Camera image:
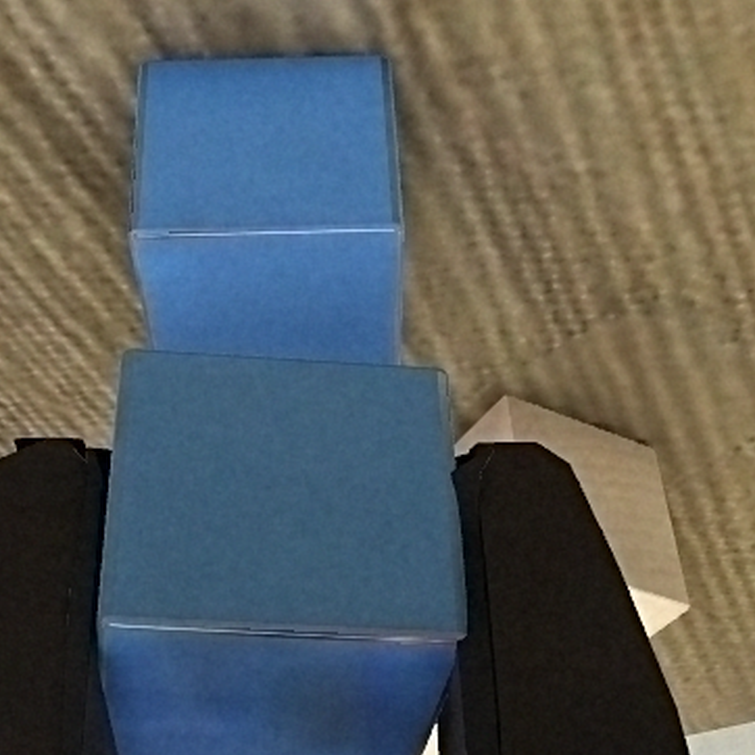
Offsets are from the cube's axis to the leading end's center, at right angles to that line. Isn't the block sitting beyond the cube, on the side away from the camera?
No

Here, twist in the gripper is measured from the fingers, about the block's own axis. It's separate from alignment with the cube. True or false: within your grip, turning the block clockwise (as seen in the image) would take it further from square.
True

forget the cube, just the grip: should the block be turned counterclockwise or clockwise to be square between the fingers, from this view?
counterclockwise

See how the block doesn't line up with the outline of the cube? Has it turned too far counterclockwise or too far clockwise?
clockwise
